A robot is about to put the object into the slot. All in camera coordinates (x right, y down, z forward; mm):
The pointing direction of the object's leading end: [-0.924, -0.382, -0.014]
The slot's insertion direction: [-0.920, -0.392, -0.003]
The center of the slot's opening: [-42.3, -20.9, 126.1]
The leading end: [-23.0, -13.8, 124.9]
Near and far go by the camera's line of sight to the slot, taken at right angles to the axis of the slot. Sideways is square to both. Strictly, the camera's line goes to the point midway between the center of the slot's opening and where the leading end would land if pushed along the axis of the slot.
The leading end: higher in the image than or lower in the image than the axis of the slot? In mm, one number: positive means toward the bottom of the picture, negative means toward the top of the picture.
-1
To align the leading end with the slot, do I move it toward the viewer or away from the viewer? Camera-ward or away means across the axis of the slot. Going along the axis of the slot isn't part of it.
away
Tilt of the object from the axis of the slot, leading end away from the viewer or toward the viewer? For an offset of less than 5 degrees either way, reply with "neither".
neither
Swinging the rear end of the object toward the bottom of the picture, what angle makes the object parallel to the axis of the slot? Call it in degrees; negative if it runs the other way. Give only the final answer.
1
